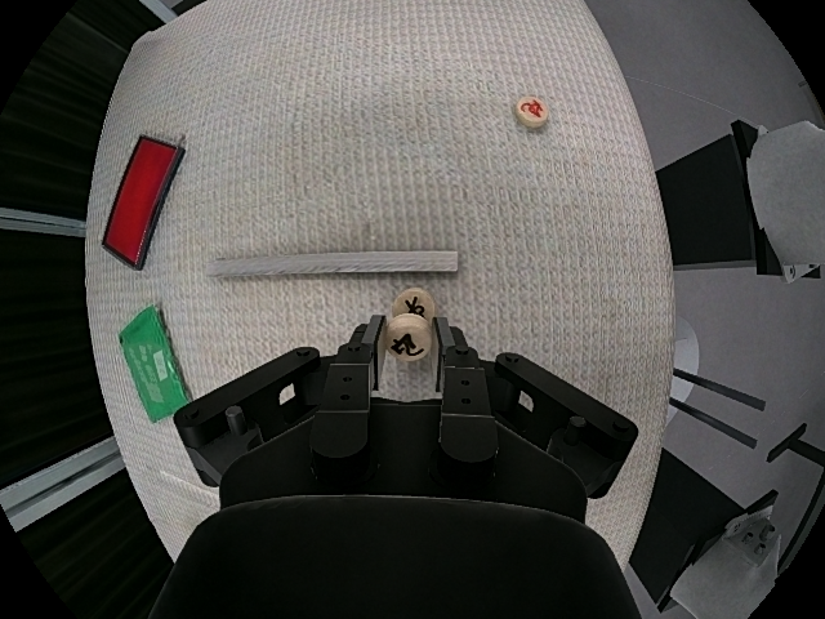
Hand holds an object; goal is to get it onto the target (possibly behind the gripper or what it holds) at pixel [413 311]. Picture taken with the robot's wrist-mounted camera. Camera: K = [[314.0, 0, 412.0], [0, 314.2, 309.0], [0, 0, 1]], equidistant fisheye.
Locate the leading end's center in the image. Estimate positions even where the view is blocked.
[408, 331]

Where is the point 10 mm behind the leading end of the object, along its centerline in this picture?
[408, 343]

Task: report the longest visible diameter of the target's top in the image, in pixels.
43 px

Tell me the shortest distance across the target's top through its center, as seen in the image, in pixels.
42 px

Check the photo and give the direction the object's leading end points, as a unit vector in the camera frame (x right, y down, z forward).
[0.00, -0.53, 0.85]

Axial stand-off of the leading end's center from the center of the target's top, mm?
Hard to tell from nearly end-on: roughly 4 to 23 mm. A look from the side would help.

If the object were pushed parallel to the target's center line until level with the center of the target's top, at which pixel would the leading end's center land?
[410, 329]

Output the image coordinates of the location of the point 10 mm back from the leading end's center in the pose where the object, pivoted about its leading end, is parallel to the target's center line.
[407, 334]

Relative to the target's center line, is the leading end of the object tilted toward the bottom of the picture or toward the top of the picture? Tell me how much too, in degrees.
up, 28 degrees

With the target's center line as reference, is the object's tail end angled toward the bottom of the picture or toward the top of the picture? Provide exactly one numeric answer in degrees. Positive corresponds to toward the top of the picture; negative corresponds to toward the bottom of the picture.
-28

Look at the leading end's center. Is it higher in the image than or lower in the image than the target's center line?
lower
